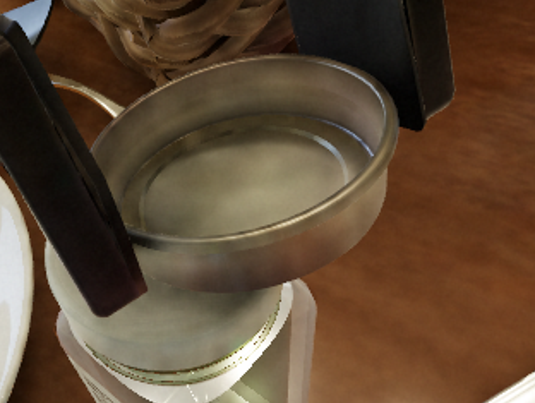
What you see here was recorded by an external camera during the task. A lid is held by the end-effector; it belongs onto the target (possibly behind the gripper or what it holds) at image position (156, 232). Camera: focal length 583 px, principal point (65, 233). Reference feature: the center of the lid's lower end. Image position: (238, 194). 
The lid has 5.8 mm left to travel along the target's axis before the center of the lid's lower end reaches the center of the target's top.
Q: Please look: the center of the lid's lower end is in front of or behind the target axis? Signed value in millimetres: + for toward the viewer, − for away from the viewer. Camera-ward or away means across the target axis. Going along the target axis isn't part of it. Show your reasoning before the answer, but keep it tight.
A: Leading end at (238, 194), target at (156, 232)
Gap along the axis ≈ 5.8 mm
Pushed straight on, it lands at (240, 217)
Its miss has a component of 0.8 px away from the viewer
Scale that way ≈ 4.74 px/mm
Offset = 0.8 / 4.74 = 0.2 mm
=> -0.2
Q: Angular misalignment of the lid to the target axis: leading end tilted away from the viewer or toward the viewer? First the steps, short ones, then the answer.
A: If it were straight, the lid would be seen about 41° from end-on
It's seen about 50° from end-on
Its tail end leans 50 - 41 = 9° away from the viewer, so its leading end points toward the viewer
=> toward
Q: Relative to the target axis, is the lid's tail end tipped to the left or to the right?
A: left
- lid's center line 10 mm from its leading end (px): (225, 143)
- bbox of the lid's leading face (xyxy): [114, 117, 386, 295]
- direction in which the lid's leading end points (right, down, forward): [0.36, 0.71, 0.61]
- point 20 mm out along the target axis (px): (134, 148)
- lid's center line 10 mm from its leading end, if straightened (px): (234, 149)
